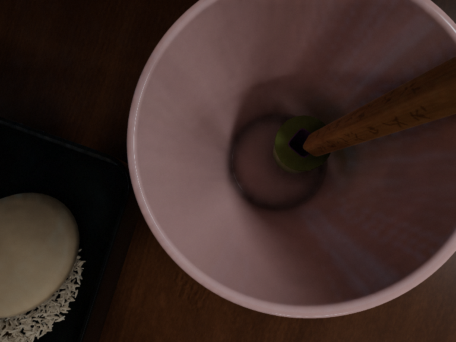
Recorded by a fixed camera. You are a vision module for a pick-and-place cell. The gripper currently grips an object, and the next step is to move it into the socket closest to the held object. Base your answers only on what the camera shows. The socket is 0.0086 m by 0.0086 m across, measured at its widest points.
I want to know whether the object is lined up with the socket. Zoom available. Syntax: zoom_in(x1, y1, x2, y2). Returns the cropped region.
zoom_in(270, 100, 370, 200)
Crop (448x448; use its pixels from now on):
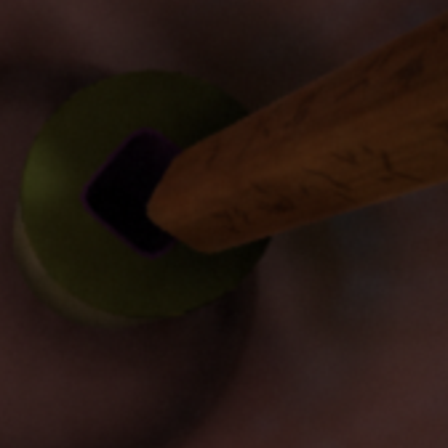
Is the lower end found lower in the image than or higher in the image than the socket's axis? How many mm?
2 mm lower
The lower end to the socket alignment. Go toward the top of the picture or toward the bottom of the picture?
up
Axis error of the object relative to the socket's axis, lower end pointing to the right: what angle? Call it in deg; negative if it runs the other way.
-15.4
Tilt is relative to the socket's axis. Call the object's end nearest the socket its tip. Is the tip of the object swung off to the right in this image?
No.
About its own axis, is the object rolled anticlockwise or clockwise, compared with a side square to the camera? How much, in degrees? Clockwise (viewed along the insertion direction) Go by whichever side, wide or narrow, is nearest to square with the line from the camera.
35.3° anticlockwise
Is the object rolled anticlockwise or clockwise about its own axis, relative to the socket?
anticlockwise
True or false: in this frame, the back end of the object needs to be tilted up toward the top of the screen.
False
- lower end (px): (193, 203)
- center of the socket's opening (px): (148, 192)
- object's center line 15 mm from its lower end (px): (291, 162)
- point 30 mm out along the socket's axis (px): (218, 118)
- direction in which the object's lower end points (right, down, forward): [-0.10, 0.08, 0.99]
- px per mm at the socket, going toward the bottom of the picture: 11.3
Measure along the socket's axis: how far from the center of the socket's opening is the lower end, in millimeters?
Can't tell exactly when looking along the axis: roughly 2 to 13 mm. A look from the side would settle it.
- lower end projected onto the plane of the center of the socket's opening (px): (182, 212)
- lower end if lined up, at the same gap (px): (157, 183)
